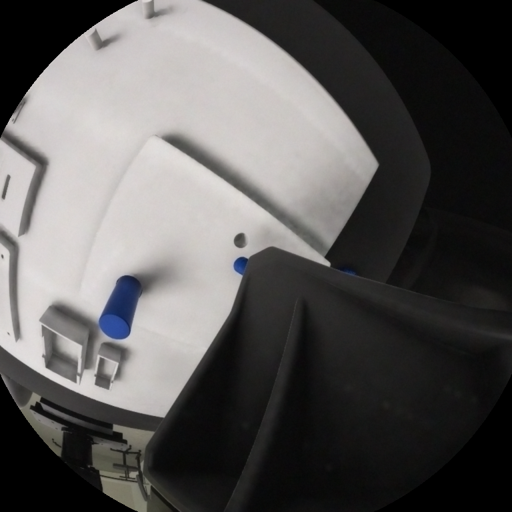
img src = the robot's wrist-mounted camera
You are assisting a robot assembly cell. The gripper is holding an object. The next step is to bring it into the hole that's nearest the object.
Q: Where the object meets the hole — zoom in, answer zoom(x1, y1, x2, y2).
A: zoom(180, 200, 280, 300)
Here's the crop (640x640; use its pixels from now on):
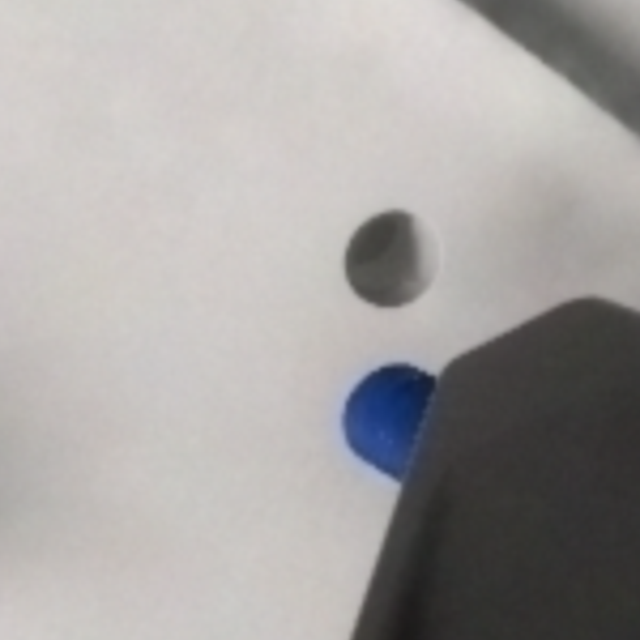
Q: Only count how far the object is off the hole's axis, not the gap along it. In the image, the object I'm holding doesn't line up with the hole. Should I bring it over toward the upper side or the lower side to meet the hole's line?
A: upper
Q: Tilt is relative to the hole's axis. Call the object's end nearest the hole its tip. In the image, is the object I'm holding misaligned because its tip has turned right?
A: No
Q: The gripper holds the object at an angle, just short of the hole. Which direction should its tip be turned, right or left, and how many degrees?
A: Right, 13.0 degrees
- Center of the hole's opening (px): [394, 259]
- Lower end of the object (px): [387, 412]
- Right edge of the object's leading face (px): [433, 401]
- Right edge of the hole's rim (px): [441, 254]
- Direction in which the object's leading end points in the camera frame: [-0.55, -0.24, 0.80]
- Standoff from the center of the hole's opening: 2.05 cm
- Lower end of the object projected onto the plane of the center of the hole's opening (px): [323, 325]
